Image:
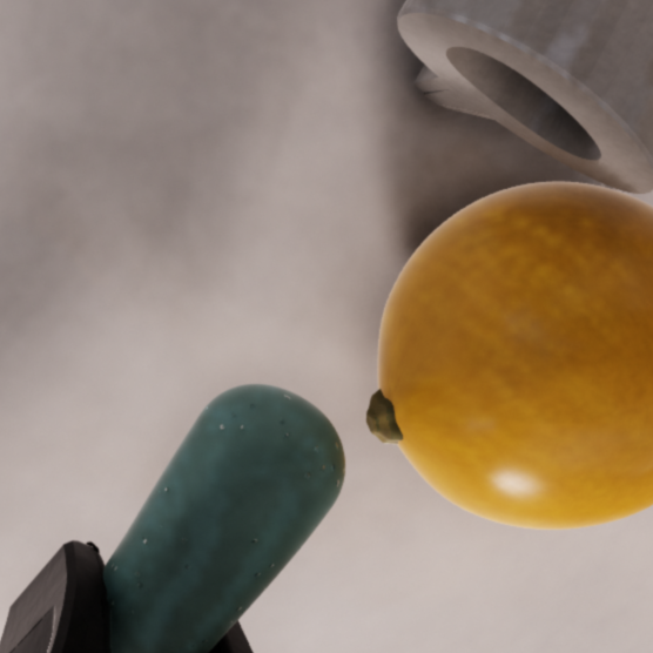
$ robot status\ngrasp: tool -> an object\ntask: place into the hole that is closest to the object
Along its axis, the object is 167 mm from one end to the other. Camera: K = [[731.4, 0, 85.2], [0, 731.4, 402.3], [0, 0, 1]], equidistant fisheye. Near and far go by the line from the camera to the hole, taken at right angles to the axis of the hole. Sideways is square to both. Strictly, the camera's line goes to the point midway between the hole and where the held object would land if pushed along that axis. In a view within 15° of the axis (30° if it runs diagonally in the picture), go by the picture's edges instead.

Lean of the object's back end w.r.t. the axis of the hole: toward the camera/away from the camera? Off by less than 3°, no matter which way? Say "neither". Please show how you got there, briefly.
If it were straight, the object would be seen about 104° from end-on
It's seen about 99° from end-on
Its back end leans 104 - 99 = 5° toward the camera, so its leading end points away from the camera
Answer: toward
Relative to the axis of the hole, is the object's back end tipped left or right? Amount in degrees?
left, 1°
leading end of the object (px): (309, 403)
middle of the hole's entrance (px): (525, 104)
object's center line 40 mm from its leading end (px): (154, 603)
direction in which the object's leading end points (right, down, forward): [0.51, -0.79, -0.33]
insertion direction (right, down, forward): [0.46, -0.79, -0.40]
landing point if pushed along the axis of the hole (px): (506, 93)
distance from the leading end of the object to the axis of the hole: 3.1 mm
